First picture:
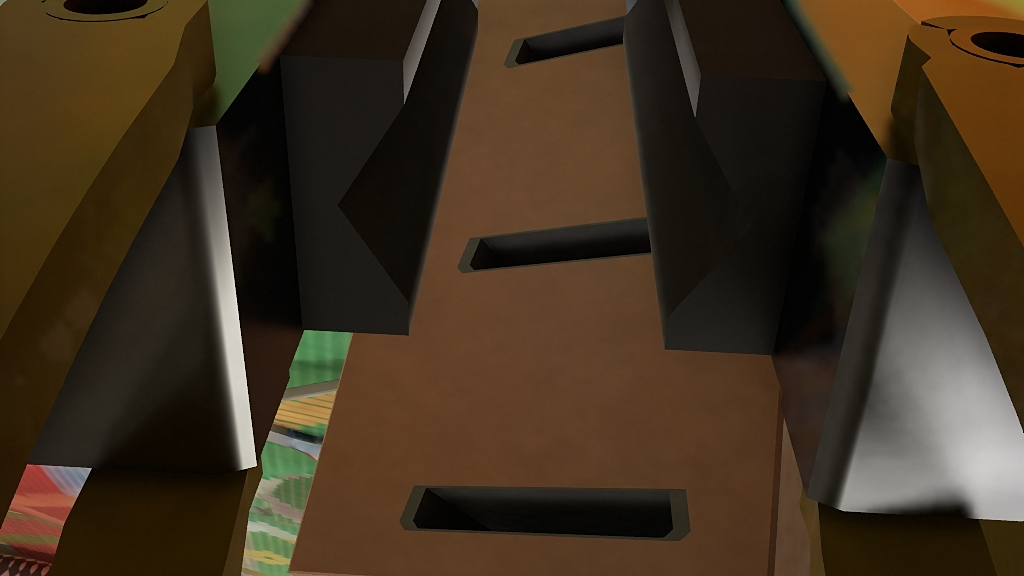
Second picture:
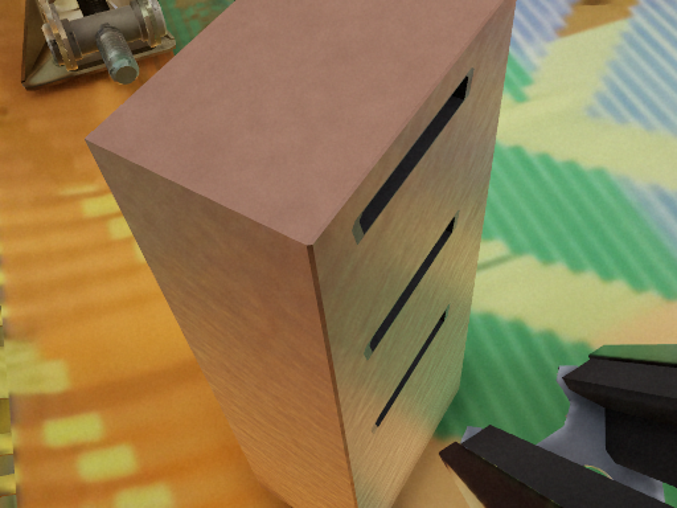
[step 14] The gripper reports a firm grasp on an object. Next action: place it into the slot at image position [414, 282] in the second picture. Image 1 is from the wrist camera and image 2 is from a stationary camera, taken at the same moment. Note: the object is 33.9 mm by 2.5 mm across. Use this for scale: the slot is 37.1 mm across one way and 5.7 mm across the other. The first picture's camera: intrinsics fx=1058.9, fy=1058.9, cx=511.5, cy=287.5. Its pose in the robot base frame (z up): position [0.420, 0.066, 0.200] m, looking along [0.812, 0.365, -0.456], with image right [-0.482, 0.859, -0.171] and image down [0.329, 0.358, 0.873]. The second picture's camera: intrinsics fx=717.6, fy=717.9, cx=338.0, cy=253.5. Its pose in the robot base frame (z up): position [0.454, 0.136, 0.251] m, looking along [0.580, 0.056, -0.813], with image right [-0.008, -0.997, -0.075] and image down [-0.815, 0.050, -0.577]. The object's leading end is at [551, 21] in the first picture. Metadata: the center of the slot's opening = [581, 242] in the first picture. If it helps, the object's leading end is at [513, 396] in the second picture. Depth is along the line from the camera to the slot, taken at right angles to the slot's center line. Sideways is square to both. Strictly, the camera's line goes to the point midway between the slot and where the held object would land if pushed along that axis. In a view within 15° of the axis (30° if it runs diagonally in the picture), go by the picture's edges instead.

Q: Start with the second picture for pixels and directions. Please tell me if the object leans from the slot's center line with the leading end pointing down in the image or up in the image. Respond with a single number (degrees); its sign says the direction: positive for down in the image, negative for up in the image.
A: -29
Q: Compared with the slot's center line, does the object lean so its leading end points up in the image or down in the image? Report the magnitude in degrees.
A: Up, 29°
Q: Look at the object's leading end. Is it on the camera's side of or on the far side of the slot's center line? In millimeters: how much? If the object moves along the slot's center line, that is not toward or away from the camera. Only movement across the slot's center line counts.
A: Far side, 12 mm
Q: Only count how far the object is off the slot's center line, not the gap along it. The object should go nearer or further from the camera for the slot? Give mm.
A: Nearer, 12 mm.
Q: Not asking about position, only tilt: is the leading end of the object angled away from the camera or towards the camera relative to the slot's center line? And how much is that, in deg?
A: 0°
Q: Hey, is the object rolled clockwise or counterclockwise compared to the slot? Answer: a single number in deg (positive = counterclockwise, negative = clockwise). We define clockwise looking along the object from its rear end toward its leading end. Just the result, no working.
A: 10
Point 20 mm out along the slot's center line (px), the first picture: [518, 164]
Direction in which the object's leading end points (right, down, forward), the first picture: [-0.01, 0.64, 0.76]
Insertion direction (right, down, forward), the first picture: [0.46, 0.48, 0.75]
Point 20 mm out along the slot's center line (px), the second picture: [501, 323]
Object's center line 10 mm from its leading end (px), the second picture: [542, 437]
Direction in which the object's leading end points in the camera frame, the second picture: [-0.52, -0.78, 0.34]
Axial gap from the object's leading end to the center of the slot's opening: 27 mm
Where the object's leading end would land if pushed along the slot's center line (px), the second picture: [402, 339]
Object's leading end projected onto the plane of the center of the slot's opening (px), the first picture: [630, 143]
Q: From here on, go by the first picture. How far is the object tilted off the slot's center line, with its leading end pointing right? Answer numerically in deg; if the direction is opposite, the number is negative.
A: -29
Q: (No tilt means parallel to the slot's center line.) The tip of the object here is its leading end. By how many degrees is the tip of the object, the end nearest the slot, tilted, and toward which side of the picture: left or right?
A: 29° to the left
